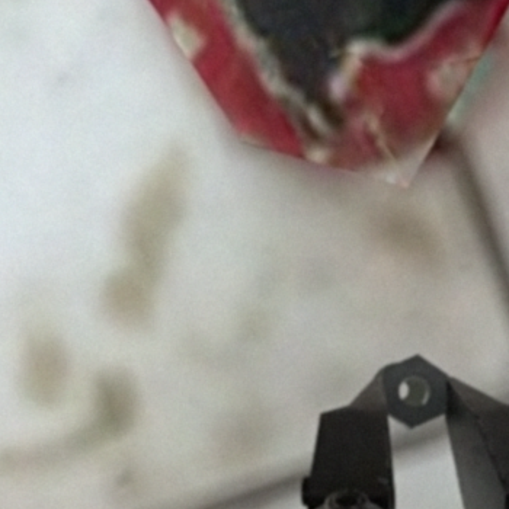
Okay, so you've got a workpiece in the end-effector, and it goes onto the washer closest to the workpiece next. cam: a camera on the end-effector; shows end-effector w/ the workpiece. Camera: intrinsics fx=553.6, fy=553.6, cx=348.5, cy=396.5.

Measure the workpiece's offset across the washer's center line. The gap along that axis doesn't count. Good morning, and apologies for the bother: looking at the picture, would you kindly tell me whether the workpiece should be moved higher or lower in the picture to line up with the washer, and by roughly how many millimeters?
Higher, by 2.1 mm
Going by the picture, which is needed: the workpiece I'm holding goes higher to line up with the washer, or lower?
higher
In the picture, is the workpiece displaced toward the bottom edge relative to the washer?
Yes
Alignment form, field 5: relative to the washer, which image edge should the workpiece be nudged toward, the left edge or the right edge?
Left edge
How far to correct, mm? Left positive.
3.5 mm
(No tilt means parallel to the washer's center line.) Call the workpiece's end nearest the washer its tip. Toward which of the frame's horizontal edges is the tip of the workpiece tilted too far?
Toward the bottom edge
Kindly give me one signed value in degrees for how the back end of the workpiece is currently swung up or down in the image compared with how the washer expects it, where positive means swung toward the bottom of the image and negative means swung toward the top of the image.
-5°
